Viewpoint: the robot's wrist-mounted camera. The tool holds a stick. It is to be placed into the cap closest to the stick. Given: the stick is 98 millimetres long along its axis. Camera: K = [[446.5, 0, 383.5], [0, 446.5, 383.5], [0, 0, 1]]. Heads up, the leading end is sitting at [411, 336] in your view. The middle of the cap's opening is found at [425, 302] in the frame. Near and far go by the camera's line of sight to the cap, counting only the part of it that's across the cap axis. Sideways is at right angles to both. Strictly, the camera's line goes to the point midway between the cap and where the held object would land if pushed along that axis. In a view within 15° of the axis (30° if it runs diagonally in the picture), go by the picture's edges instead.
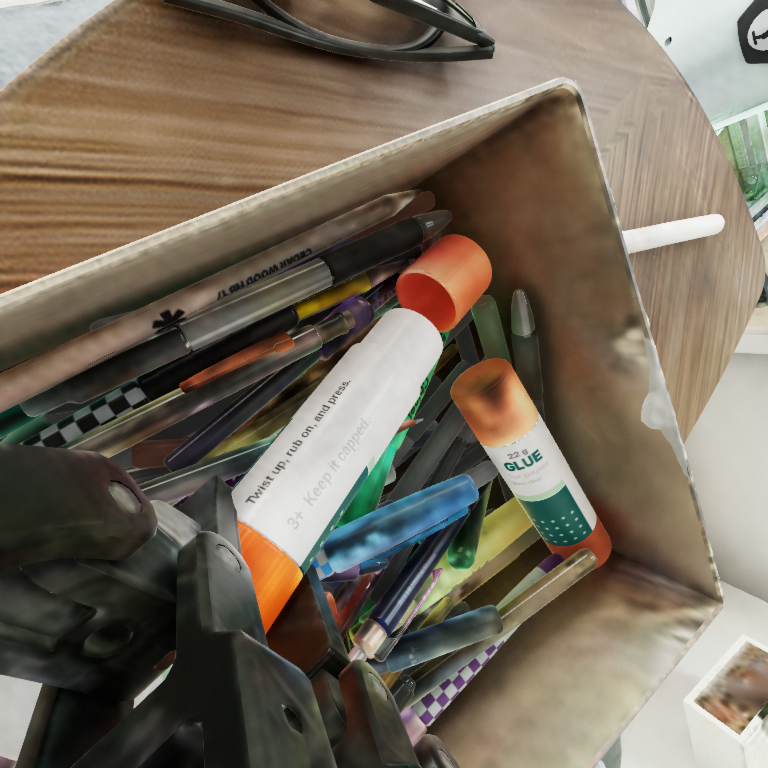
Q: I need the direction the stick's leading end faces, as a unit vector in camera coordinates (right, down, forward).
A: [0.49, -0.68, 0.54]

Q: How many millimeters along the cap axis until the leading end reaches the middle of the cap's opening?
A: 15 mm

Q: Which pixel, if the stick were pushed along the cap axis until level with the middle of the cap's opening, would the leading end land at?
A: [434, 311]

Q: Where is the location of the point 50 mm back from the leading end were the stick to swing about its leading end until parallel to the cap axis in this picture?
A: [312, 443]

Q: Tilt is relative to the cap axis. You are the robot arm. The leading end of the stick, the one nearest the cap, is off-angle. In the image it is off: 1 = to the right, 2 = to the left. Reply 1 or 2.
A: 2

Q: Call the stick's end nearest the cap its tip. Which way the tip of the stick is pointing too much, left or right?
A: It points too much to the left.

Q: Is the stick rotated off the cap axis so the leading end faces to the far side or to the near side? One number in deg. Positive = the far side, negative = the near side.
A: 5

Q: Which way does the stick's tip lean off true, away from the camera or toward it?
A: Away

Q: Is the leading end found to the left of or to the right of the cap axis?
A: right
